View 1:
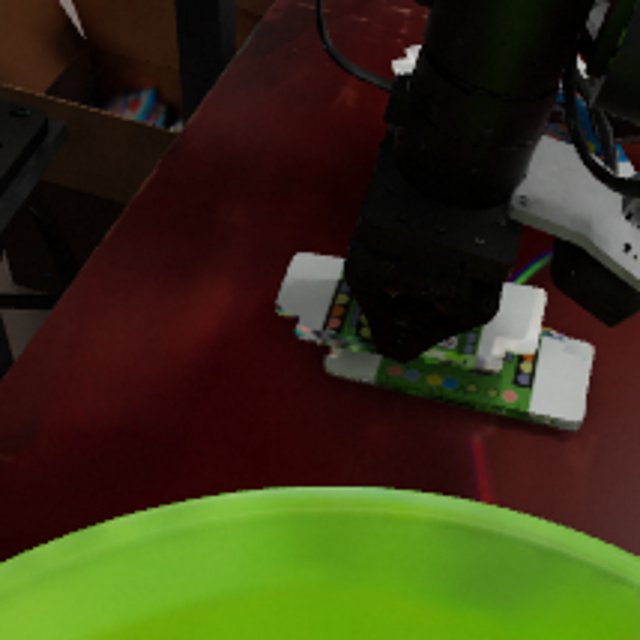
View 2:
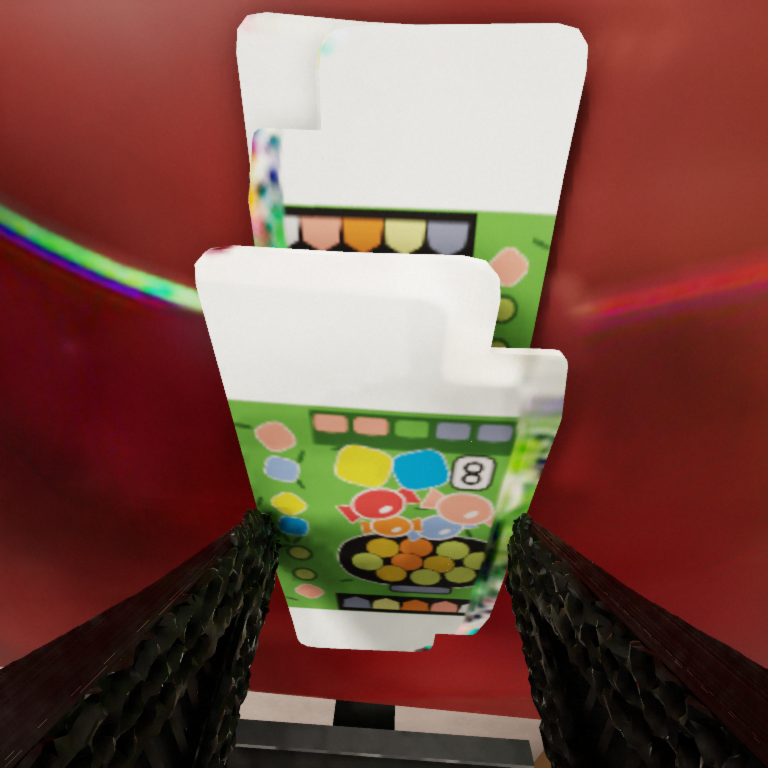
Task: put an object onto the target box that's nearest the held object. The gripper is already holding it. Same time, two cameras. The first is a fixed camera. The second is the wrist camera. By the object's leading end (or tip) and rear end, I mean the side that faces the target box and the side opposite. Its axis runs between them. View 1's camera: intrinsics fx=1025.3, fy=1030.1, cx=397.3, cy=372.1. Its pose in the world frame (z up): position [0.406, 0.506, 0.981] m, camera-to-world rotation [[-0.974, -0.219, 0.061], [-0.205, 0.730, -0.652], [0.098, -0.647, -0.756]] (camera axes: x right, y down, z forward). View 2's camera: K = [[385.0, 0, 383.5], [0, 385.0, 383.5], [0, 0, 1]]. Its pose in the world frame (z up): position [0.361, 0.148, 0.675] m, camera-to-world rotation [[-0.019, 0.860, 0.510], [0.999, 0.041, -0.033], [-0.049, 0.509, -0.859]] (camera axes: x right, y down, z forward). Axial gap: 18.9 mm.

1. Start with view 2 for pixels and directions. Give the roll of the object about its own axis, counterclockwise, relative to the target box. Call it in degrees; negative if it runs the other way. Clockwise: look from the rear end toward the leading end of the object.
0

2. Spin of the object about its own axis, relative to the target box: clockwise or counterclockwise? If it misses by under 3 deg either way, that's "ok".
ok

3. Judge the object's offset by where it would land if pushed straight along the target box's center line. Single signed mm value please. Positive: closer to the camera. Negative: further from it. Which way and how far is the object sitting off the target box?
-30

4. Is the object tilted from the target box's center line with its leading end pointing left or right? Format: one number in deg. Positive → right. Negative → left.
-1

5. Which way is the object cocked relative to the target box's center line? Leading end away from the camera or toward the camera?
Toward

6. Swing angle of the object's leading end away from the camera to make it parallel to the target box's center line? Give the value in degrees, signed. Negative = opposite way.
5

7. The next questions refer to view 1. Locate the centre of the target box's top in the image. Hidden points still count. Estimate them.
(461, 351)

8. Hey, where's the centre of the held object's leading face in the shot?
(408, 312)

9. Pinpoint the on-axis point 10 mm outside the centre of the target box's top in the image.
(464, 337)

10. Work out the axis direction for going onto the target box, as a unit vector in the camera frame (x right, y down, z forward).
[-0.10, 0.65, 0.76]

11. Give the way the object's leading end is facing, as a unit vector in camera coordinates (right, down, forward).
[-0.02, 0.65, 0.76]

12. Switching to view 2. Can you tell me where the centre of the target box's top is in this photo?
(395, 382)

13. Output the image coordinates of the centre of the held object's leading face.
(389, 527)

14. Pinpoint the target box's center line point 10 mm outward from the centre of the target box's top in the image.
(394, 404)

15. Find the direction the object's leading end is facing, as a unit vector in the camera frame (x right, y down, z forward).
[0.04, -0.58, 0.82]

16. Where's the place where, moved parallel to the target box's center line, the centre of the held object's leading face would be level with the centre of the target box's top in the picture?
(391, 472)

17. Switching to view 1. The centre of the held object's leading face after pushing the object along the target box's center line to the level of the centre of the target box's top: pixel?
(404, 338)
